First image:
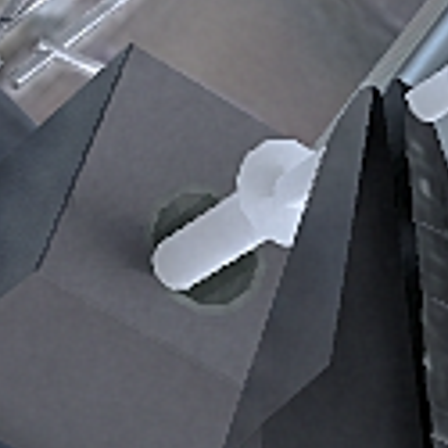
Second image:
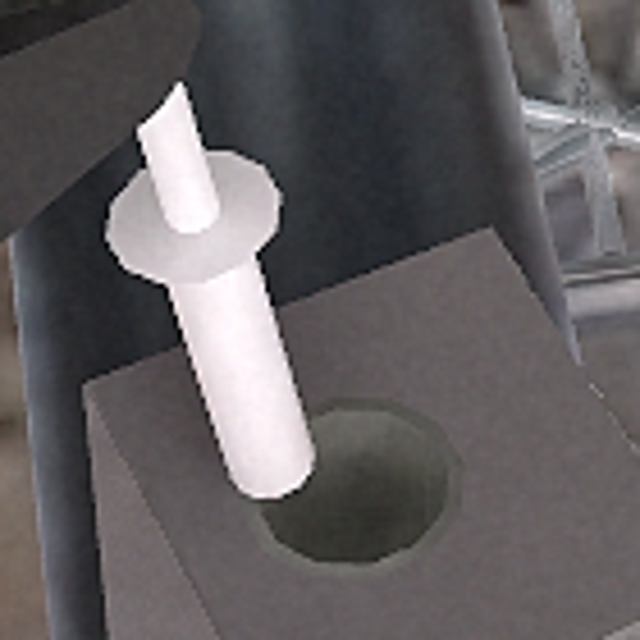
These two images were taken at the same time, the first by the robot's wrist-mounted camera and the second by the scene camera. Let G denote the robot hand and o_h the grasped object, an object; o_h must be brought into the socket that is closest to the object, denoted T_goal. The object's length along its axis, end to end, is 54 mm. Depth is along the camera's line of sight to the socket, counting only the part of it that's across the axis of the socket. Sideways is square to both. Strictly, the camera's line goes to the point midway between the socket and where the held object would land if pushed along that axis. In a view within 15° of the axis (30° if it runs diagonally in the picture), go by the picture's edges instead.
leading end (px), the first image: (177, 263)
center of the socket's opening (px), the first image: (205, 248)
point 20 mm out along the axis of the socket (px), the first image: (316, 170)
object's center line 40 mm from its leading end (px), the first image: (375, 134)
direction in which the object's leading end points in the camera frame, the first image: [-0.40, 0.39, 0.83]
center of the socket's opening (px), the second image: (353, 485)
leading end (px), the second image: (272, 463)
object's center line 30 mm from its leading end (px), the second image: (172, 146)
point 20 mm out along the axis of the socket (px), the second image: (352, 282)
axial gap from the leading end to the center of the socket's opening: 0.0016 m
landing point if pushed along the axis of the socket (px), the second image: (272, 478)
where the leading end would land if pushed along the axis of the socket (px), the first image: (169, 268)

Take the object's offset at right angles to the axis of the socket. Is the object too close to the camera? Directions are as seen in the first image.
Yes.

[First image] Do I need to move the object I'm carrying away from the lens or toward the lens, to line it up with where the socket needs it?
I need to move it away from the lens.

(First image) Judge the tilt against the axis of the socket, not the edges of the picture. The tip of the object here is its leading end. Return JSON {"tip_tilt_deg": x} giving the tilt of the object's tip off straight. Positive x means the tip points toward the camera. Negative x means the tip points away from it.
{"tip_tilt_deg": -9}

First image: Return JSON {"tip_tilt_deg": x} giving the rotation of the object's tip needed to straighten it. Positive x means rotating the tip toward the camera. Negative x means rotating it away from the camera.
{"tip_tilt_deg": 9}
